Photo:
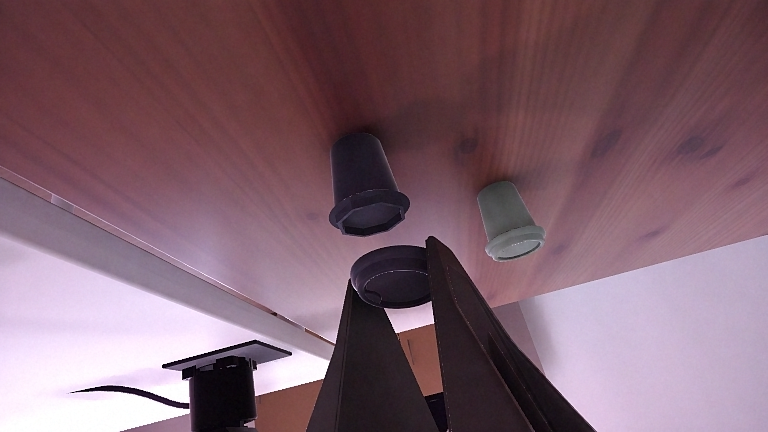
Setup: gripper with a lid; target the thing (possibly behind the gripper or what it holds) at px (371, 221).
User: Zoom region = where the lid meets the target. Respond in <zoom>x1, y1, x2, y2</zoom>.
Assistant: <zoom>290, 130, 510, 350</zoom>
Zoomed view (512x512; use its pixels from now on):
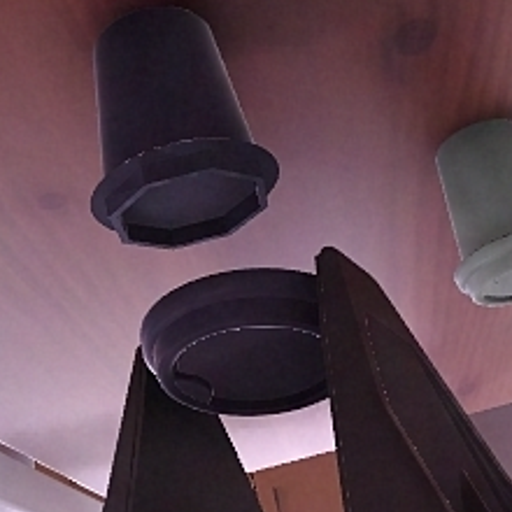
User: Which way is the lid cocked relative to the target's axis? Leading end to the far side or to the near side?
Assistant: far side
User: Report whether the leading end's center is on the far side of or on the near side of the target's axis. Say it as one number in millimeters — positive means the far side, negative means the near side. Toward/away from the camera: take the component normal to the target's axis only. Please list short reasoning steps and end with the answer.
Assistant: Leading end at [254, 331], target at [190, 212]
Gap along the axis ≈ 29.5 mm
Pushed straight on, it lands at [214, 172]
Its miss has a component of 32.8 px to the near side
Scale that way ≈ 2.61 px/mm
Offset = 32.8 / 2.61 = 12.6 mm
So: -12.6
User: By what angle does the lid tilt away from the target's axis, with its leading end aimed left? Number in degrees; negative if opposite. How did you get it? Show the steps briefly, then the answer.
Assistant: Leading end at [254, 331]
10 mm back along its center line: [258, 388]
If it were straight, that would be at [268, 392]
The difference has a component of 10.0 px left
At about 6.54 px/mm, that's 10.0 / 6.54 = 1.5 mm
Its back end leans asin(1.5 / 10) = 9° that way, so its leading end points right
So: -9
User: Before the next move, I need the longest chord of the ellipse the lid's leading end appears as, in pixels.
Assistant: 228
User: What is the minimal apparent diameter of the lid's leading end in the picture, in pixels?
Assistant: 118
